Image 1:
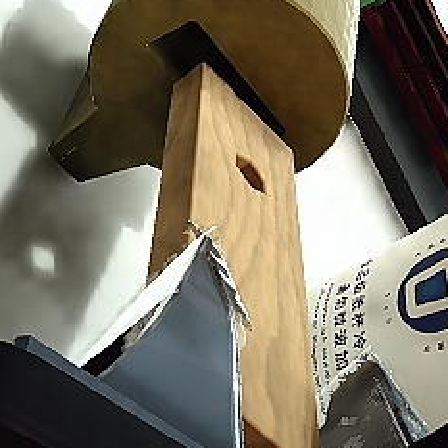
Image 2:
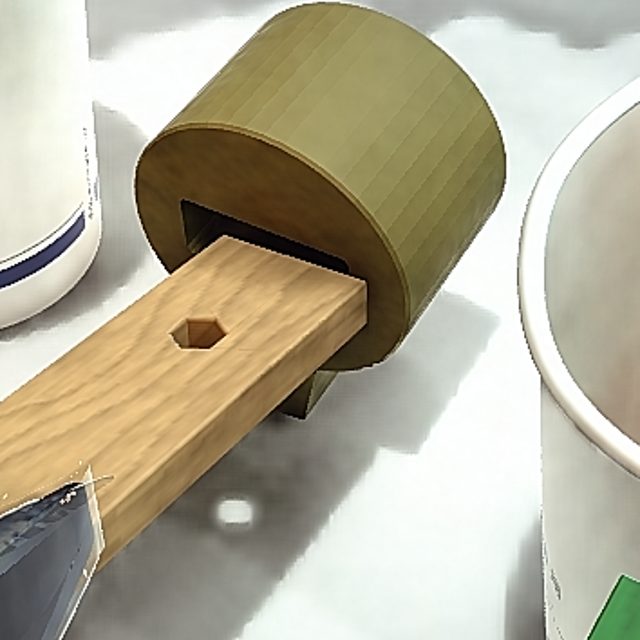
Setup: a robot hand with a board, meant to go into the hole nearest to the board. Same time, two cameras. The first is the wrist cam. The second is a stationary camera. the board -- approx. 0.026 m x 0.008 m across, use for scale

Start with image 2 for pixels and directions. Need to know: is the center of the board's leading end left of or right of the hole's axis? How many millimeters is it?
5.7 mm right
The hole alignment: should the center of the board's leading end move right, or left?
left
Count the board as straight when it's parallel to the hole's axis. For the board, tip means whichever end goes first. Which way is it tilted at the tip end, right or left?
right
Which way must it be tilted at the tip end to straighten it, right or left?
left
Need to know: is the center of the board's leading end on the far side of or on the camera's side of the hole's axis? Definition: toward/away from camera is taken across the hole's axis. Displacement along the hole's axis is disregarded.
camera's side
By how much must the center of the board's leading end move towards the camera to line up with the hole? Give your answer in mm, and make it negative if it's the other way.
-2.7
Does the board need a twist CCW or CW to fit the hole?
It needs a 6° twist CW.
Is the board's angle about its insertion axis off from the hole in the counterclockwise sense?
Yes.
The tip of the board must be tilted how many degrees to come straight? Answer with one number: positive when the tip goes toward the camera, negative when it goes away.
+10°
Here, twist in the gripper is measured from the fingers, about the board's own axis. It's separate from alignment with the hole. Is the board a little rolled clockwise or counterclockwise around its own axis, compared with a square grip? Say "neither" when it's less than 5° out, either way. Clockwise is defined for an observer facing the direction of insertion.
clockwise
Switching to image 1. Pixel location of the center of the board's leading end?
x=234, y=119
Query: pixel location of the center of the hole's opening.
x=217, y=90
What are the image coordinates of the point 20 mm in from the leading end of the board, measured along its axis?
x=233, y=174
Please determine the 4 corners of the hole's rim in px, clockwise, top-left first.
x=143, y=46, x=194, y=18, x=288, y=132, x=238, y=156
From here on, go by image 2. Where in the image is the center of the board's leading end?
x=293, y=277
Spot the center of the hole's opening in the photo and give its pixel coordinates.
x=263, y=255
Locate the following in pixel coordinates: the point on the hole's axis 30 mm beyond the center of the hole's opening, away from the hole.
x=153, y=389
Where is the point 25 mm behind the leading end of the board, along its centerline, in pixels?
x=194, y=359
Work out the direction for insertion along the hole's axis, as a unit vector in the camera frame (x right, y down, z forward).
[0.57, -0.64, 0.52]
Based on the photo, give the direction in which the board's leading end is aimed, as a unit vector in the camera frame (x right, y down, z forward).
[0.63, -0.45, 0.63]
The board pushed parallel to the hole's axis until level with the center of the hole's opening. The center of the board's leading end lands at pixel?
x=298, y=271
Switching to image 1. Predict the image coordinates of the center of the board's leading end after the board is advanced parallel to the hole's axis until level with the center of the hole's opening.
x=235, y=114
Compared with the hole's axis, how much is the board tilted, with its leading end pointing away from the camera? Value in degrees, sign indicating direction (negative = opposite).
+12
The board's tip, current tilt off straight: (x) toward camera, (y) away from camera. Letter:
y
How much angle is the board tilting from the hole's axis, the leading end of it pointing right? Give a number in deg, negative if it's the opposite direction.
-6
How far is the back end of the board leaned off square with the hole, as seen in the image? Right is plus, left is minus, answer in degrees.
6°
